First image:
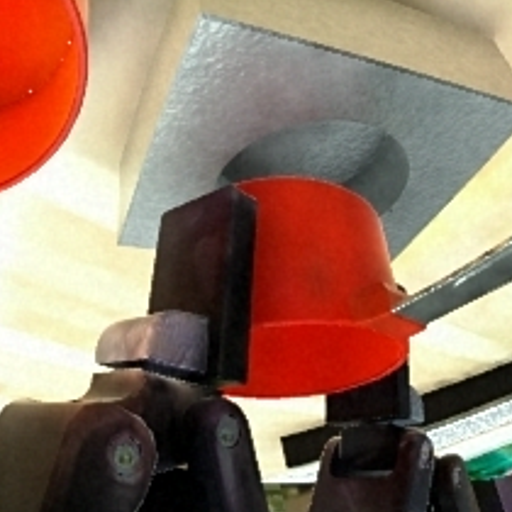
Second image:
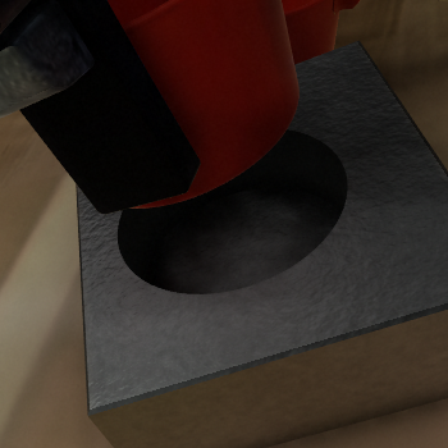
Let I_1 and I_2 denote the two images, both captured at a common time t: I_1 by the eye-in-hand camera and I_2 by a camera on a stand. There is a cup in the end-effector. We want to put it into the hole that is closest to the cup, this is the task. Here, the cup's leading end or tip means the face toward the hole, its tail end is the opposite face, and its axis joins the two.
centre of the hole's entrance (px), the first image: x=313, y=191
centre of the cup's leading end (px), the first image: x=278, y=233
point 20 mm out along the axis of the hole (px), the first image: x=328, y=255
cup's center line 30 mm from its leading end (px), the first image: x=288, y=347
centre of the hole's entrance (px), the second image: x=226, y=203
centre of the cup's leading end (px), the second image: x=188, y=138
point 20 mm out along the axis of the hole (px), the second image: x=202, y=128
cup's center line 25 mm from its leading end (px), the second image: x=143, y=27
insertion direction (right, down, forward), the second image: [0.31, 0.56, 0.77]
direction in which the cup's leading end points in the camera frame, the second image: [0.37, 0.60, 0.71]
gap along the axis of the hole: 12 mm
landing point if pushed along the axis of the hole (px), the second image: x=203, y=181
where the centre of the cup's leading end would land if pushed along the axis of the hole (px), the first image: x=271, y=194
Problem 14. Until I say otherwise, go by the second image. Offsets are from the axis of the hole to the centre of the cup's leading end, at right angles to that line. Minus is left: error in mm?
-3 mm
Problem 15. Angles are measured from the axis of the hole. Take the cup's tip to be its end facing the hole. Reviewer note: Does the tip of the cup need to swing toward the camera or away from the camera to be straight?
The tip needs to swing 5° away from the camera.
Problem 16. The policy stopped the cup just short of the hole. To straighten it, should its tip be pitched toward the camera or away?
Its tip should be pitched away from the camera.
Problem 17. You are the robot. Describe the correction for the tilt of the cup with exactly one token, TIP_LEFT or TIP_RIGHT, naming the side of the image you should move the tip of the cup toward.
TIP_LEFT
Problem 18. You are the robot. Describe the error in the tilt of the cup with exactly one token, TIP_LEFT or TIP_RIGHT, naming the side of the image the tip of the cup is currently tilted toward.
TIP_RIGHT
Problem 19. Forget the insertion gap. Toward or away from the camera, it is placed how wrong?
Too far away from the camera
